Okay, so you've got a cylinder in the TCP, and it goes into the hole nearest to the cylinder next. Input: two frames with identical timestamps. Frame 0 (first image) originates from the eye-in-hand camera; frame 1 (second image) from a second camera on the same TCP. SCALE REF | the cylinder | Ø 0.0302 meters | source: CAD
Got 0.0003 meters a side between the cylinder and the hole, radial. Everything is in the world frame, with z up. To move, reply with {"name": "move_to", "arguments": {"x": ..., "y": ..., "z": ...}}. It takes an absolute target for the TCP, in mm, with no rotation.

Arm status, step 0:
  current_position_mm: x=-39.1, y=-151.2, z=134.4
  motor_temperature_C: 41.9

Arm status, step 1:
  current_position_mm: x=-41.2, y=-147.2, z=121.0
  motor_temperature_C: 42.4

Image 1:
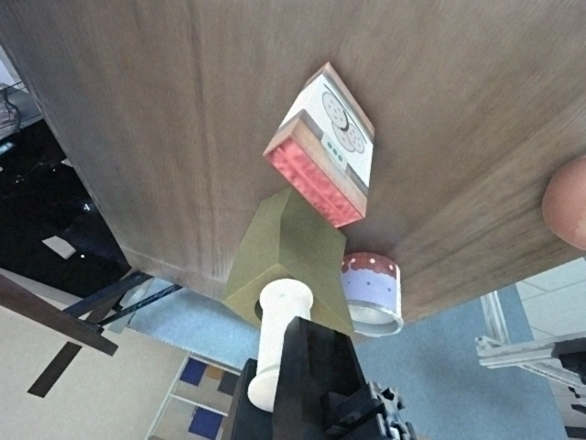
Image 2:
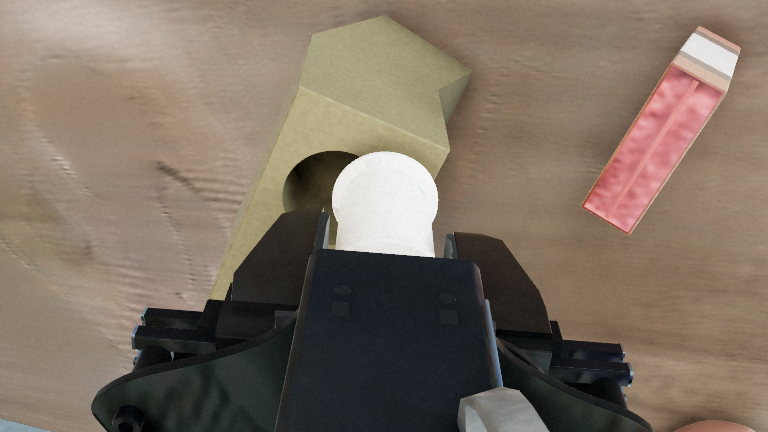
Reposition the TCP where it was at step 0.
{"name": "move_to", "arguments": {"x": -39.1, "y": -151.2, "z": 134.4}}
